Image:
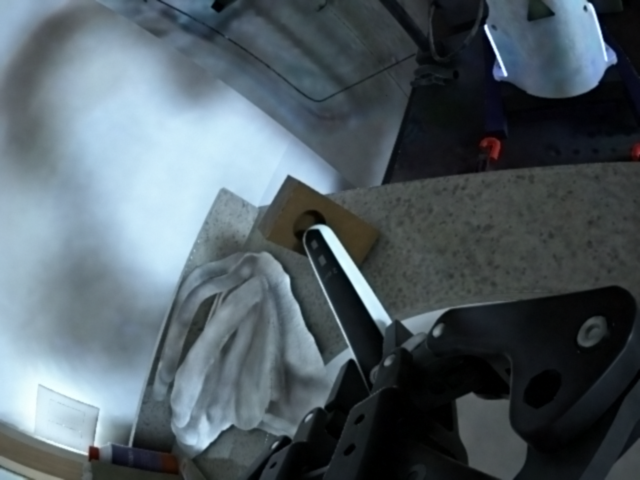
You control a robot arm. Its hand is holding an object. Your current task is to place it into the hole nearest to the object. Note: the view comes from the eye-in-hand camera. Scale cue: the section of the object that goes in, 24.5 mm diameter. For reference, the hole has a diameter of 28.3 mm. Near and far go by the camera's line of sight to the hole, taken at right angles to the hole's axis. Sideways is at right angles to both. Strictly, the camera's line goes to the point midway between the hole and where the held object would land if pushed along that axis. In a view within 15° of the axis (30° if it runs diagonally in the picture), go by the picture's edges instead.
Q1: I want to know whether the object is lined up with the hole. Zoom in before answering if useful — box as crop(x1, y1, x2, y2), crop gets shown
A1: crop(250, 150, 390, 290)
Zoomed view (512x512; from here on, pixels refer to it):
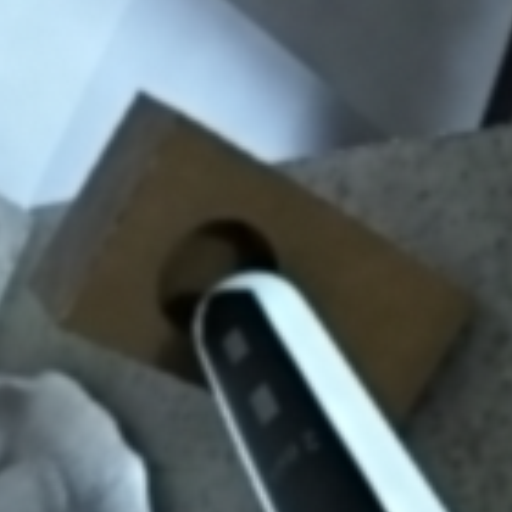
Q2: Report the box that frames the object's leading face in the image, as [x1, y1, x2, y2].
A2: [193, 269, 299, 363]
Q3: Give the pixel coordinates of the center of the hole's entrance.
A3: (218, 281)
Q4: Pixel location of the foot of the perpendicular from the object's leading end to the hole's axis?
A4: (233, 294)
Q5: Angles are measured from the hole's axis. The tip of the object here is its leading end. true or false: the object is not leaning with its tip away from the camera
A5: false
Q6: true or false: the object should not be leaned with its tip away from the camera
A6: true
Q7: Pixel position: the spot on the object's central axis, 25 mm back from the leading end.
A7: (283, 385)
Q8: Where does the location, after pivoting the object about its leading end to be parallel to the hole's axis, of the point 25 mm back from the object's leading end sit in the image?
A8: (304, 368)
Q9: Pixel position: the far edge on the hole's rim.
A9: (260, 317)
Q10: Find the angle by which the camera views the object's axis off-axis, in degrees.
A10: 35.1 degrees
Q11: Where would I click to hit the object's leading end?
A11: (247, 318)
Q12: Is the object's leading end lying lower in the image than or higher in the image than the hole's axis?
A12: Lower
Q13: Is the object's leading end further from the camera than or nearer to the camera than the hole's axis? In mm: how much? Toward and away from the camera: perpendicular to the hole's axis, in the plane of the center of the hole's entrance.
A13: Further, 7 mm
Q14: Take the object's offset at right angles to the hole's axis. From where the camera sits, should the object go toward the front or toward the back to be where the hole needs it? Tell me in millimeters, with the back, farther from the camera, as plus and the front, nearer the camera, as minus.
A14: -7 mm
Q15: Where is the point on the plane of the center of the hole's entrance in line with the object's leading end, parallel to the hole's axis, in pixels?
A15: (232, 305)
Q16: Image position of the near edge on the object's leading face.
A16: (211, 286)
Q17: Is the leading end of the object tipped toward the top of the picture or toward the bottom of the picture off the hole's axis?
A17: Up
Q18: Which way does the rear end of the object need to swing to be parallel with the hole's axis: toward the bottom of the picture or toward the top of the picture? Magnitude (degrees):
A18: Up, 11.9 degrees
